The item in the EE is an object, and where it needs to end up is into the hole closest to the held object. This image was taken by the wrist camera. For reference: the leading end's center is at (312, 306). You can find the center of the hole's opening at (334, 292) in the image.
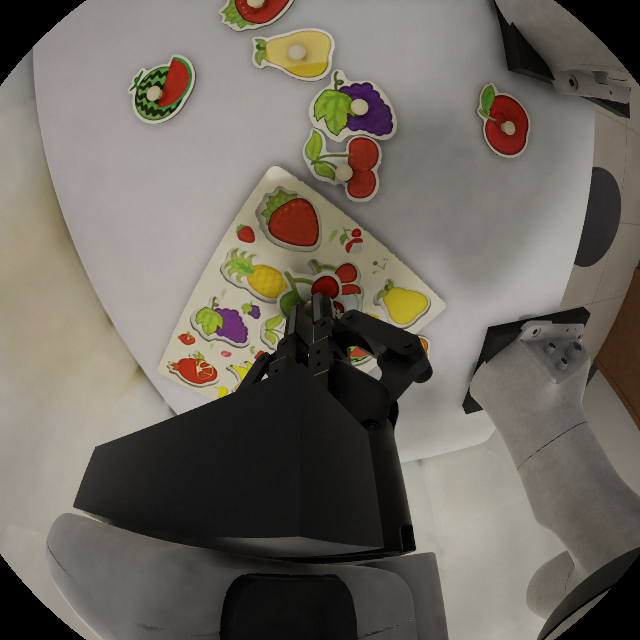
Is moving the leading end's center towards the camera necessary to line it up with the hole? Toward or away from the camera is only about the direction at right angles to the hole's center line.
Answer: No

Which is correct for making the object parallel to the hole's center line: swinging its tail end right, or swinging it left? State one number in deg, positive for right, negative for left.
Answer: 2

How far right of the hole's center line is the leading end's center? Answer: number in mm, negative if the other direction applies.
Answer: -20.0

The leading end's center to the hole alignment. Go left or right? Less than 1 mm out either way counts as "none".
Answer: Right

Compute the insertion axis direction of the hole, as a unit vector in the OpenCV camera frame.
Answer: [-0.04, -0.60, 0.80]

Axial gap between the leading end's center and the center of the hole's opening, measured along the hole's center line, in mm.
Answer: 35.2 mm

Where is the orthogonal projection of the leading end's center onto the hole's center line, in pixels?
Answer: (337, 313)

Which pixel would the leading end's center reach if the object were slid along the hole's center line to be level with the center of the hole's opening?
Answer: (311, 284)
